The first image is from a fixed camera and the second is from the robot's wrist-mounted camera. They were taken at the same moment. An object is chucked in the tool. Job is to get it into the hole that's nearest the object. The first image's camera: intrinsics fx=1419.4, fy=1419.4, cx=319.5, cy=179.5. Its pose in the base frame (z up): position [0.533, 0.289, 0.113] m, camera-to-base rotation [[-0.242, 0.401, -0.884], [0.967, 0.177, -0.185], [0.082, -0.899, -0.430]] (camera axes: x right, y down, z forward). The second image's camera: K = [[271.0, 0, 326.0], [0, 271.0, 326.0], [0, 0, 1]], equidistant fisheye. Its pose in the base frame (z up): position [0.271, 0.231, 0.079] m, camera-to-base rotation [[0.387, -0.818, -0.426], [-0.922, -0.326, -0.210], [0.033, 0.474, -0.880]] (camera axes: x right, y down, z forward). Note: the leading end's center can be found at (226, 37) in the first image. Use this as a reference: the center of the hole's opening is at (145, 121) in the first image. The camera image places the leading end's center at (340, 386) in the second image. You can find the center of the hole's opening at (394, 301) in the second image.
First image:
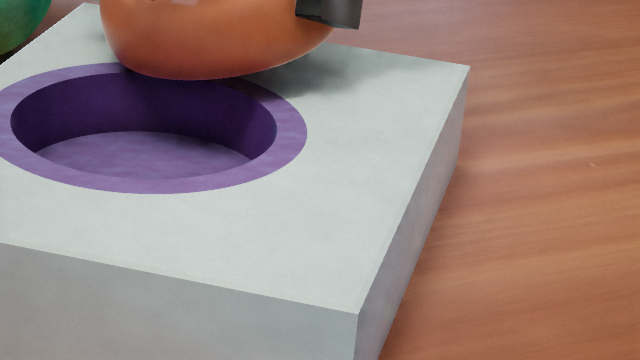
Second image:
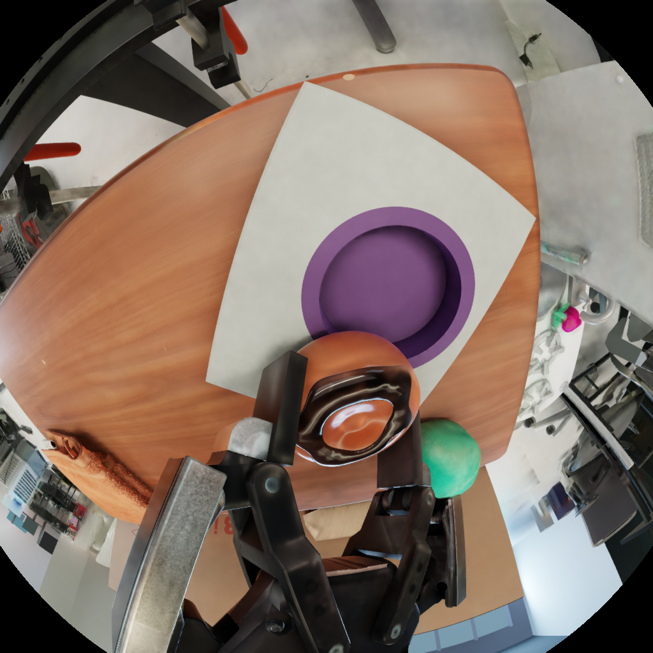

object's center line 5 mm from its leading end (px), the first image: (223, 19)
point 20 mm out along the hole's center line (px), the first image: (147, 41)
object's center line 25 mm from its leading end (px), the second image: (358, 427)
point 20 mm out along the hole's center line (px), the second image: (409, 323)
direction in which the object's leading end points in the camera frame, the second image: [-0.23, -0.46, 0.86]
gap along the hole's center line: 7.6 mm
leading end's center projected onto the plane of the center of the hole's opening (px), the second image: (339, 375)
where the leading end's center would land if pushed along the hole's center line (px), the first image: (224, 64)
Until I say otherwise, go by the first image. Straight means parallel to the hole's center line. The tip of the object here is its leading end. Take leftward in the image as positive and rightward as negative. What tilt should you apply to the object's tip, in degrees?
12°
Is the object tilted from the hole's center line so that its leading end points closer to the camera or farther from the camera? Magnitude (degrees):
farther, 1°
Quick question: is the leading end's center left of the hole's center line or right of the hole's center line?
right
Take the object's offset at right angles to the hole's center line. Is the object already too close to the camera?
No
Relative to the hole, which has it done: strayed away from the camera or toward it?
away
